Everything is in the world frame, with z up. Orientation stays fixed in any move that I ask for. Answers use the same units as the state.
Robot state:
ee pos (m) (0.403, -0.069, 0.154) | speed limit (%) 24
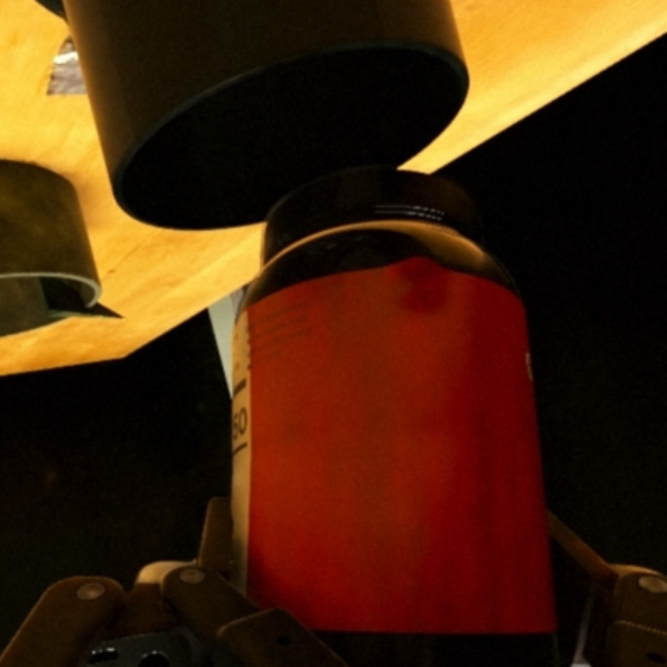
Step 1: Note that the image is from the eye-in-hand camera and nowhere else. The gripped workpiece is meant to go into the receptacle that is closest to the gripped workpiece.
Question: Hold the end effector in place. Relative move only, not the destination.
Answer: (0.000, 0.000, 0.000)
